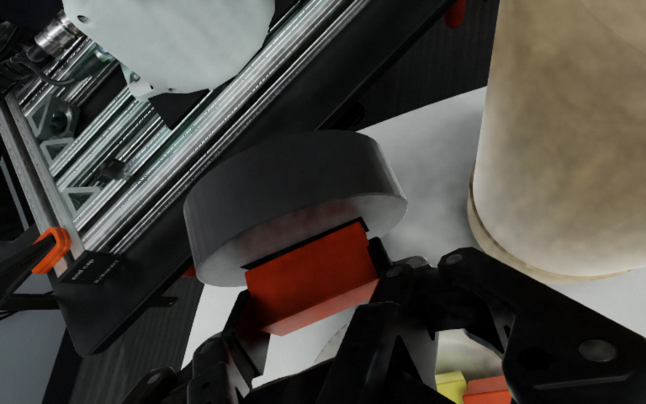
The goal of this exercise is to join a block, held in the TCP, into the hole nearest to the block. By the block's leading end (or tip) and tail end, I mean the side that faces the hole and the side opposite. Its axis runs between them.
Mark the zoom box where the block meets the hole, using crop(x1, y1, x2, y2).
crop(200, 140, 440, 380)
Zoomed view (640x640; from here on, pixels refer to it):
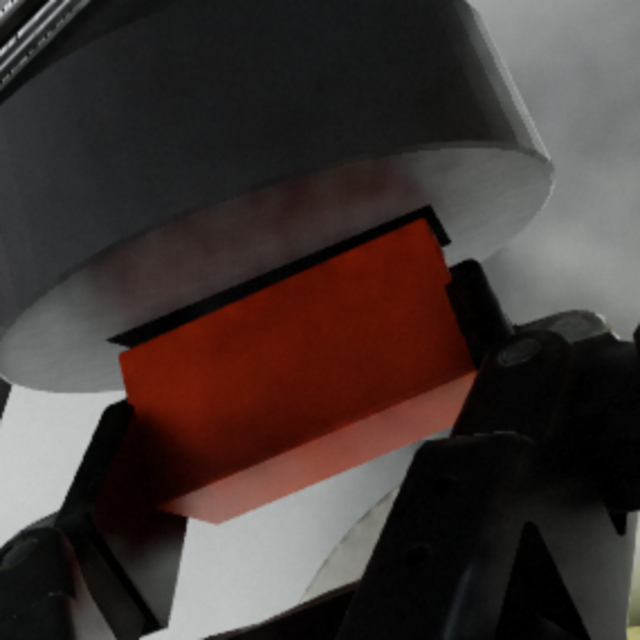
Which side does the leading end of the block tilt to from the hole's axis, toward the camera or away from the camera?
away
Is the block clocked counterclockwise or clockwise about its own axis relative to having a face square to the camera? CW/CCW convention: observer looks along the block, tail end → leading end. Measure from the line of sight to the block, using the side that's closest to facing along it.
counterclockwise
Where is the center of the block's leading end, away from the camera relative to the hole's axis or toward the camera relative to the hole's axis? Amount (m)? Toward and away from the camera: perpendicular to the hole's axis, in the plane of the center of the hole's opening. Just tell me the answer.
toward, 0.002 m
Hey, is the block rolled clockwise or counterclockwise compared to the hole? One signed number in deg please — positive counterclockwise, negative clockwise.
0
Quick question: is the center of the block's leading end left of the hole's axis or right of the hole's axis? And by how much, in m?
0.000 m
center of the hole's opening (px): (288, 289)
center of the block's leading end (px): (292, 308)
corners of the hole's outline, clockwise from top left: (103, 340), (430, 203), (452, 243), (171, 359)
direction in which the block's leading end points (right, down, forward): [-0.31, -0.80, 0.52]
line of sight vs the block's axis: 66 degrees
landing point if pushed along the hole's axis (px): (285, 286)
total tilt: 9 degrees
